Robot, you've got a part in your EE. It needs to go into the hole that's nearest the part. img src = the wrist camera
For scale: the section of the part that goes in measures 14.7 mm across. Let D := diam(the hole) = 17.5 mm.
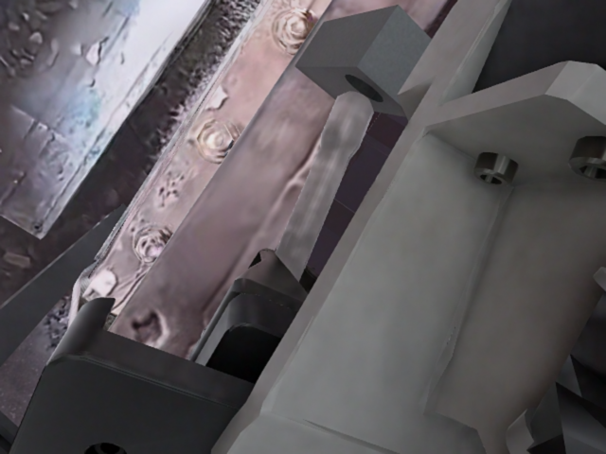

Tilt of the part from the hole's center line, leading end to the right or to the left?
Left
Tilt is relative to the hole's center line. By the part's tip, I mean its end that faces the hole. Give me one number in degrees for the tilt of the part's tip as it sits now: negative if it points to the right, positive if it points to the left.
+11°
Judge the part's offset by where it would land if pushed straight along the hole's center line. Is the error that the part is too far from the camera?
No
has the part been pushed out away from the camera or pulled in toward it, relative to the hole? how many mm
pulled in toward the camera, 4 mm
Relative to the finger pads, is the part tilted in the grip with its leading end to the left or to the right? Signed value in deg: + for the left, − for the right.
0
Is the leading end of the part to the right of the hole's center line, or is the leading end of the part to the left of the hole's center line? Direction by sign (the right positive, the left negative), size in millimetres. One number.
0
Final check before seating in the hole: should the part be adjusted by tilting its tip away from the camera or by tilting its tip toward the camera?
It should be adjusted by tilting its tip 14° toward the camera.
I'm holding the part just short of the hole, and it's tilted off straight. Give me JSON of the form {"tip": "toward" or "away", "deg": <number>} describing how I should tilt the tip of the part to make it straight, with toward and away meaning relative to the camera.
{"tip": "toward", "deg": 14}
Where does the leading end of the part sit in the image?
[357, 98]
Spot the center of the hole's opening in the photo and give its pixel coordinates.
[364, 88]
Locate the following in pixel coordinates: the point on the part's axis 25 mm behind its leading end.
[332, 158]
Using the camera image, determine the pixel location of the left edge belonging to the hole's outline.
[344, 75]
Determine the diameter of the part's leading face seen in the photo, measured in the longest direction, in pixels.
33
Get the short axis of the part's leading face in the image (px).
15
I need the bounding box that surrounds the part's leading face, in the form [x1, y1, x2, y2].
[342, 89, 373, 107]
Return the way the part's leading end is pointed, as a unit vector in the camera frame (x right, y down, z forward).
[0.38, -0.91, 0.15]
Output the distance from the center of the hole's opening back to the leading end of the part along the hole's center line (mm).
5
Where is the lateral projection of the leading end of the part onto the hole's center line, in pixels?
[356, 100]
